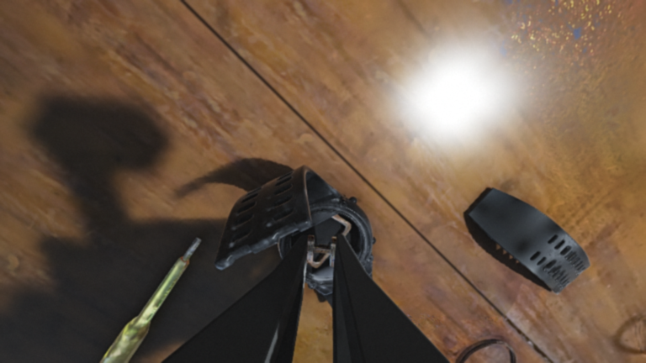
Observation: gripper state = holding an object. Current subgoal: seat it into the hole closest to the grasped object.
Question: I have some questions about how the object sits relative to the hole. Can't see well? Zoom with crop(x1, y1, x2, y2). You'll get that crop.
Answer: crop(270, 170, 410, 310)
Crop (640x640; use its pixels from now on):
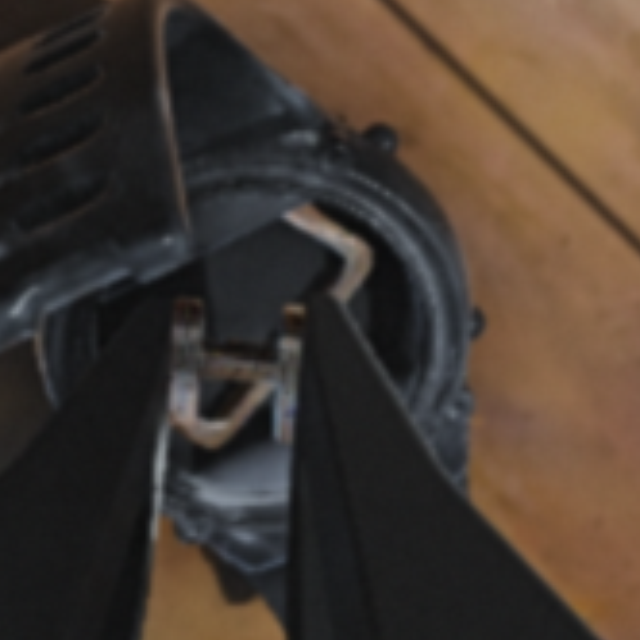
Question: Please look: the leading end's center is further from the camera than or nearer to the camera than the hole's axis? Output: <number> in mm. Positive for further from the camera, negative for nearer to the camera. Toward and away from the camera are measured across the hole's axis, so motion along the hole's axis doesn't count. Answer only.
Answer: -3.6
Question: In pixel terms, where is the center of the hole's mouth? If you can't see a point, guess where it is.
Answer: [260, 352]
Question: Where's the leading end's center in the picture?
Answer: [239, 360]
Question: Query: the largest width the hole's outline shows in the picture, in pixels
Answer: 340 px
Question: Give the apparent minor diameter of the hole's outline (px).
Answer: 302 px
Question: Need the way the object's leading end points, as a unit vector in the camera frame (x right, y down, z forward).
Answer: [0.05, -0.32, 0.95]
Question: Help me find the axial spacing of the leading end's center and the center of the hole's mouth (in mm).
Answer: 7.5 mm
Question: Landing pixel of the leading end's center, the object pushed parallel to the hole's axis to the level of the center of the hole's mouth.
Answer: [235, 324]
